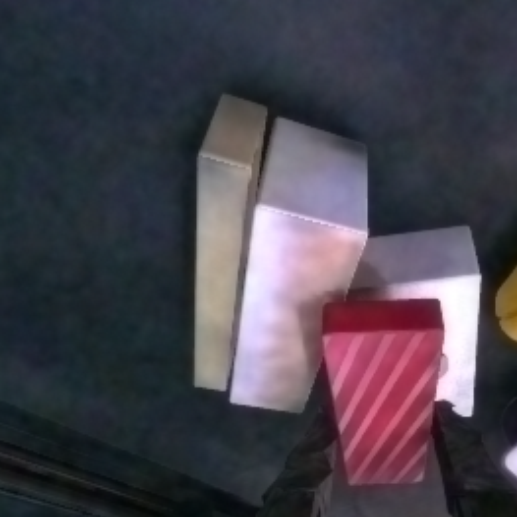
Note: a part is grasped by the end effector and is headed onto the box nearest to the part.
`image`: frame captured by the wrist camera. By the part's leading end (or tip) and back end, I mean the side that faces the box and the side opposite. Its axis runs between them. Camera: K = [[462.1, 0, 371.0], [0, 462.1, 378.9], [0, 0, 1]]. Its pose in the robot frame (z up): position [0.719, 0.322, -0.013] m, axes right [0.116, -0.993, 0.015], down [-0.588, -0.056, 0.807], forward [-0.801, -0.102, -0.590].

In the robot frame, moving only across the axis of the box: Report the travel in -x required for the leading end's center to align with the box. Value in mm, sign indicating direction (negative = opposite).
8.5

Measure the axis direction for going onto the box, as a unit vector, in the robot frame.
[0.00, 0.00, -1.00]

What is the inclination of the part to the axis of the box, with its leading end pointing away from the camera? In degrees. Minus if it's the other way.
-1

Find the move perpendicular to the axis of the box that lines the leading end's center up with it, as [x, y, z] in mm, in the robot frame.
[-8.5, -12.9, 0.0]

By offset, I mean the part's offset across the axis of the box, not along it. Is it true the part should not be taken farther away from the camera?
No

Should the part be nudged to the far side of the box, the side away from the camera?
Yes

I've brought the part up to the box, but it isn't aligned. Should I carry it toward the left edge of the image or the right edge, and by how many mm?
The right edge, 10.9 mm

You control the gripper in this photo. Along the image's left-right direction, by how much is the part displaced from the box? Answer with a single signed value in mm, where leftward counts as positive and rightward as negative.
+10.9 mm

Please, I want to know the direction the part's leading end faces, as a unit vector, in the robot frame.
[0.01, 0.01, -1.00]
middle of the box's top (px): [418, 368]
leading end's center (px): [383, 397]
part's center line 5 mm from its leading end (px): [383, 413]
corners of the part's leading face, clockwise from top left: [321, 301], [440, 296], [420, 456], [347, 459]
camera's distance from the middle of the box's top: 14.6 cm
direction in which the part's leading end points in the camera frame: [-0.03, -0.81, 0.58]
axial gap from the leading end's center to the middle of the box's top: 17.6 mm
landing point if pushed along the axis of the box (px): [381, 348]
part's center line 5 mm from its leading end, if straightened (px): [383, 413]
